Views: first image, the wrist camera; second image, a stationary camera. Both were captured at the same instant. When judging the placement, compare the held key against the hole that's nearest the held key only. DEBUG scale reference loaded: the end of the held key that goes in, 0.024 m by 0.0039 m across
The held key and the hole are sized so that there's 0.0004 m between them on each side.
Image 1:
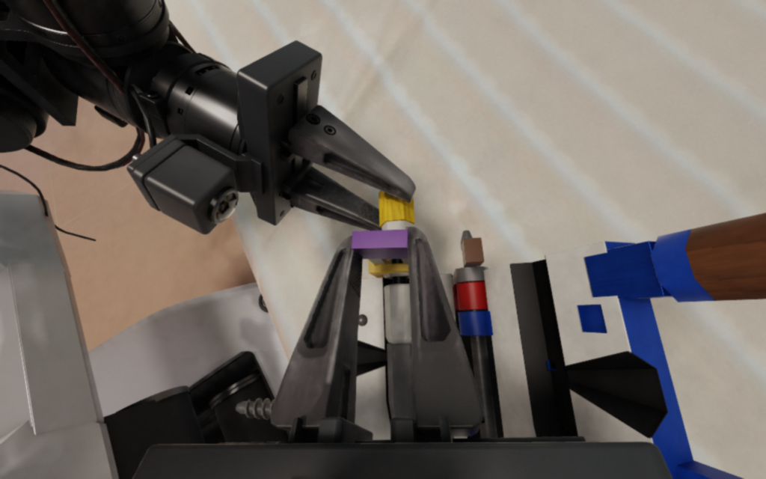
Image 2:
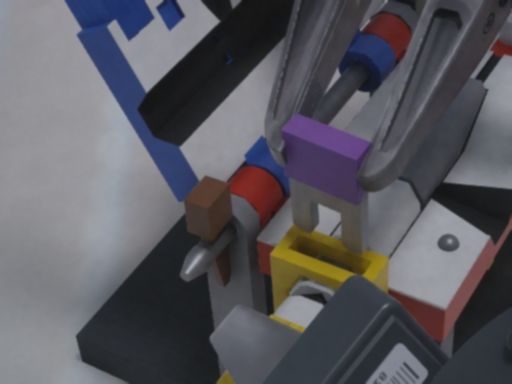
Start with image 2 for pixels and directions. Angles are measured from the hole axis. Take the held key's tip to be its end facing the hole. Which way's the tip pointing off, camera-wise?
Away from the camera.
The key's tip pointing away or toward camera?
away
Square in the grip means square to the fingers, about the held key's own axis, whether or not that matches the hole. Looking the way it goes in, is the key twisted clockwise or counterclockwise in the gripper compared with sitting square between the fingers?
It's twisted clockwise in the gripper.
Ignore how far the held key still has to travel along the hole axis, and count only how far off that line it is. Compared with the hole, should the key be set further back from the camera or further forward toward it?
Further forward
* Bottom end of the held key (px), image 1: (396, 262)
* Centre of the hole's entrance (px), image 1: (395, 259)
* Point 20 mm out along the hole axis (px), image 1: (389, 252)
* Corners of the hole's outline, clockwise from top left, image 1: (374, 255), (417, 252), (417, 263), (374, 266)
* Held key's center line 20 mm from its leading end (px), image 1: (389, 253)
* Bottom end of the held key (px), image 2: (330, 240)
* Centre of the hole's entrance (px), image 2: (329, 254)
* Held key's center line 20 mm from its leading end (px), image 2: (328, 193)
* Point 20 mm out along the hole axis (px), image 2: (328, 205)
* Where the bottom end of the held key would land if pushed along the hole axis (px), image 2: (330, 248)
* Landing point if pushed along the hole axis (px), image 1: (397, 263)
